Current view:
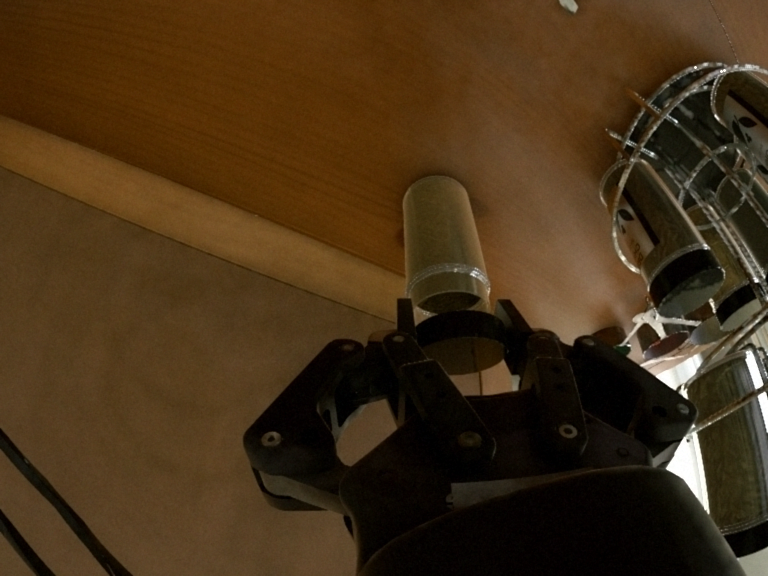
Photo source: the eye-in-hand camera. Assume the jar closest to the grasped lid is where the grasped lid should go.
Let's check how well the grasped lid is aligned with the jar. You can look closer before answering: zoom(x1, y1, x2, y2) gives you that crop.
zoom(340, 240, 530, 430)
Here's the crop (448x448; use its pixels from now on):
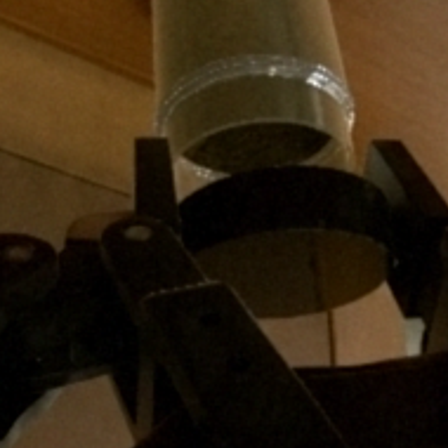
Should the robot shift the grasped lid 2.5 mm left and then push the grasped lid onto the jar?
Not yet. Swing the grasped lid's back end 2° toward the camera, pivoting on its leading end. Then make that move, and push it straight on.
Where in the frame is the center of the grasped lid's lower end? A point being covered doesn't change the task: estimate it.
(278, 223)
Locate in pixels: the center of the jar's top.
(260, 176)
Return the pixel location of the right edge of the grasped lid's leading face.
(388, 211)
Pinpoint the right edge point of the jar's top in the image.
(356, 164)
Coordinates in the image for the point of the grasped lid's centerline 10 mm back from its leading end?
(282, 268)
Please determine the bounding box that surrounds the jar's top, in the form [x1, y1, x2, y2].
[164, 117, 355, 224]
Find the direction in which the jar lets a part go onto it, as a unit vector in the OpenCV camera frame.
[0.02, -0.79, 0.61]
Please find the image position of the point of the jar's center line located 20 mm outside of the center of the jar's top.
(269, 262)
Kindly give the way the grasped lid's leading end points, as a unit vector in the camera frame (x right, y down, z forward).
[0.02, -0.81, 0.58]
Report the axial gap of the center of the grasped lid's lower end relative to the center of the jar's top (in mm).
11.5
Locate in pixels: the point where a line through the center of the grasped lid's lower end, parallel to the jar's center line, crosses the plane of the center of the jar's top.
(272, 175)
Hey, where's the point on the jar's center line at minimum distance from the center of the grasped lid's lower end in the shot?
(265, 224)
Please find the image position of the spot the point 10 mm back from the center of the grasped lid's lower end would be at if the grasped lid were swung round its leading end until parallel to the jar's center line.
(283, 268)
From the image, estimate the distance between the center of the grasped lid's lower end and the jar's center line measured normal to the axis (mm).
2.5
